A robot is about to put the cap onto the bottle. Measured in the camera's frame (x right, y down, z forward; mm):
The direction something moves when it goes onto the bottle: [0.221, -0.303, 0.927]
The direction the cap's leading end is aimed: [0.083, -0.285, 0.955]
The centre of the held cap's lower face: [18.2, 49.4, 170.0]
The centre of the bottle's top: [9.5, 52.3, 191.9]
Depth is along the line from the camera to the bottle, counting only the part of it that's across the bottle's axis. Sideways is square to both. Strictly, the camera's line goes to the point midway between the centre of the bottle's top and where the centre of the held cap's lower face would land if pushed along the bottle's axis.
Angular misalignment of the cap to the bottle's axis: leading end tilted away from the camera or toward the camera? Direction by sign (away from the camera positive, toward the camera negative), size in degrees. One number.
3

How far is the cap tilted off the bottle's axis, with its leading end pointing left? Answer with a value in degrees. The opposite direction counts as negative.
8

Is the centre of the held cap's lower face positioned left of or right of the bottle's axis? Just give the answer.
Right

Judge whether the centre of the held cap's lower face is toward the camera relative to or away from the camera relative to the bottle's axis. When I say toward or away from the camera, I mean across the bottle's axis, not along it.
Toward
